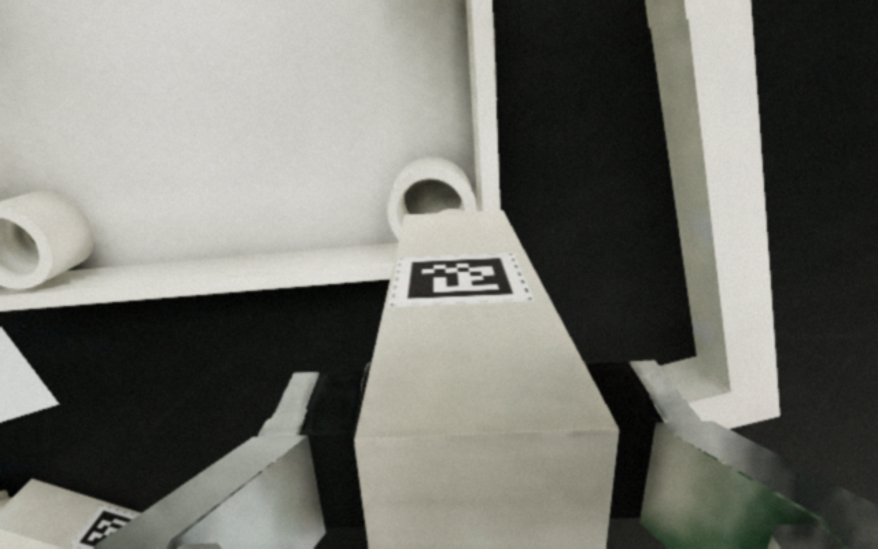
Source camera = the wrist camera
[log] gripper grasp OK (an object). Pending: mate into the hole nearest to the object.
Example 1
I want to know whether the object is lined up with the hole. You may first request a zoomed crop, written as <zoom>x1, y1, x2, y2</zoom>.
<zoom>310, 140, 500, 330</zoom>
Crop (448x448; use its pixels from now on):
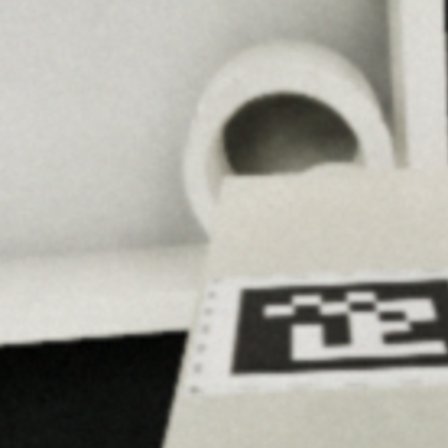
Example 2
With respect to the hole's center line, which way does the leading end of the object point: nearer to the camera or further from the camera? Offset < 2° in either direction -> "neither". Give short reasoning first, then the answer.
If it were straight, the object would be seen about 17° from end-on
It's seen about 17° from end-on
Its back end leans 17 - 17 = 0°
So: neither
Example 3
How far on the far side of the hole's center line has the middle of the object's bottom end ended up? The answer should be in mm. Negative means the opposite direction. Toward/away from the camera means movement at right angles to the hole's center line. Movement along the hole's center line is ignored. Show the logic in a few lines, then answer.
Leading end at (337, 224), hole at (285, 170)
Gap along the axis ≈ 4.0 mm
Pushed straight in, it lands at (336, 217)
Its miss has a component of 49.0 px further from the camera
Scale that way ≈ 6.24 px/mm
Offset = 49.0 / 6.24 = 7.9 mm
So: +7.9
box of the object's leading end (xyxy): [271, 160, 403, 286]
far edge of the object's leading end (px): (340, 286)
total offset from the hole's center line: 10.9 mm
